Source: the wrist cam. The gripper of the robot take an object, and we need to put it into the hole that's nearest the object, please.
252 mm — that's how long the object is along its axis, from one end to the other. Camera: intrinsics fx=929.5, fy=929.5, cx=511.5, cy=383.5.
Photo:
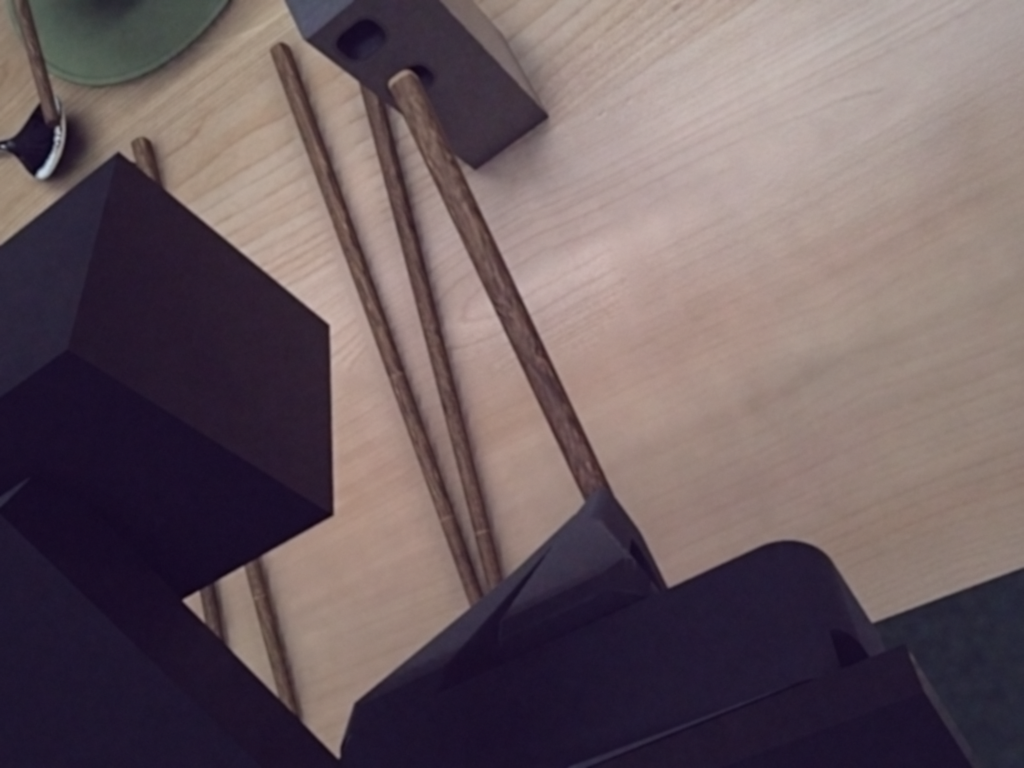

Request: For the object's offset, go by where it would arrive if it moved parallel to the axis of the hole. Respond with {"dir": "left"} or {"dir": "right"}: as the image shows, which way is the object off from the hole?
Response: {"dir": "right"}

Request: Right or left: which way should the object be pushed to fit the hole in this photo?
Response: It should be pushed to the left.

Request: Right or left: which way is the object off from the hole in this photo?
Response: It's off to the right.

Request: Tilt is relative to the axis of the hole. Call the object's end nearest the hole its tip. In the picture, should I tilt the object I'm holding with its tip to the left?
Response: Yes
